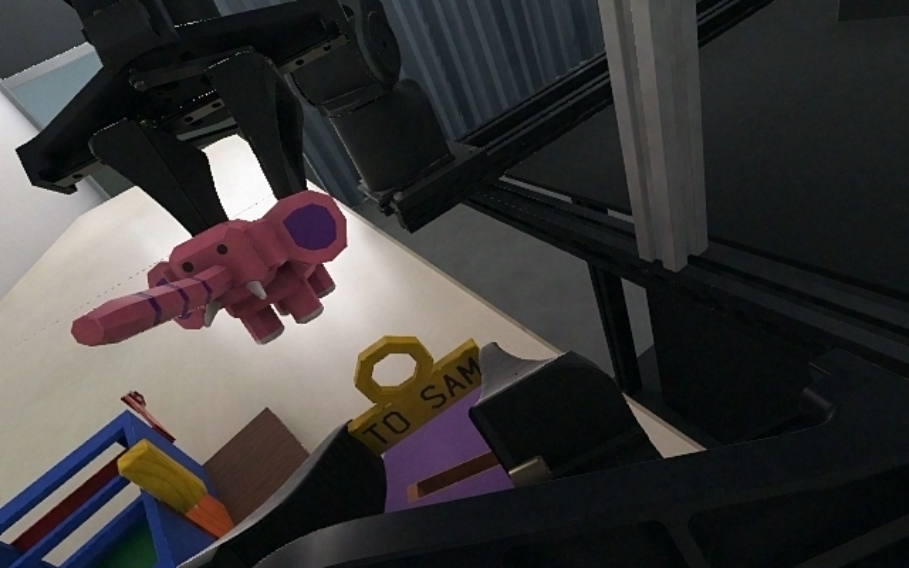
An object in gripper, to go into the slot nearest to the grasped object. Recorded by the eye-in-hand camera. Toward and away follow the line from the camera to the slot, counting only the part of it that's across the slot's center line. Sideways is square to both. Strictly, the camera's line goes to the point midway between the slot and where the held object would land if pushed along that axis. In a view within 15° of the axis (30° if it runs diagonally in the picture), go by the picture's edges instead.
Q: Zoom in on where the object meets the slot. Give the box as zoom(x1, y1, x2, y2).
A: zoom(320, 280, 590, 550)
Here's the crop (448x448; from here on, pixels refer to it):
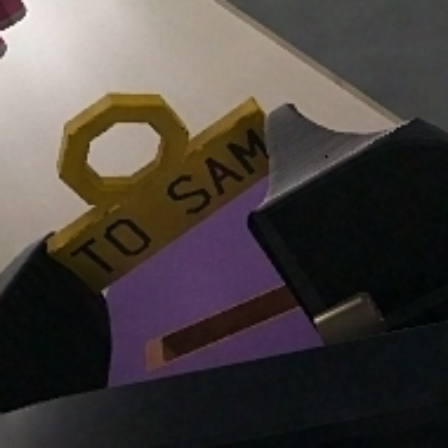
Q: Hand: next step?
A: Tilt the object's tail end 7° right, pivoting on its leading end. Twist it 9° clockwise, as seen from its tail end. Move the object 4 mm right and 6 mm closer to the camera. Then guide it straight in.
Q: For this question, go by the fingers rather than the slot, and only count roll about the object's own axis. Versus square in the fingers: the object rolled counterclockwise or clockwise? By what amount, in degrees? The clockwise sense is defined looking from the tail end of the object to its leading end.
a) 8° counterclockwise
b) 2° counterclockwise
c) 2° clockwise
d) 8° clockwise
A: a
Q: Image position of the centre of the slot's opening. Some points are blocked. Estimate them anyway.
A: (269, 304)
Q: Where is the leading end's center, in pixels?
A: (192, 220)
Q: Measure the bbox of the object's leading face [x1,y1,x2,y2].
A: [90, 144, 296, 298]
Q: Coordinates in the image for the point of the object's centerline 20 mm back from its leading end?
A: (140, 166)
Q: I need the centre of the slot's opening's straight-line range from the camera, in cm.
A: 17.4 cm
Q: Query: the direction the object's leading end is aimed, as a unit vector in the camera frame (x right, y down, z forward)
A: [0.47, 0.67, 0.57]
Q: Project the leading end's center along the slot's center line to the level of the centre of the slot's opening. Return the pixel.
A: (243, 294)
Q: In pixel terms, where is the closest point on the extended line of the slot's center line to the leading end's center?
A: (220, 229)
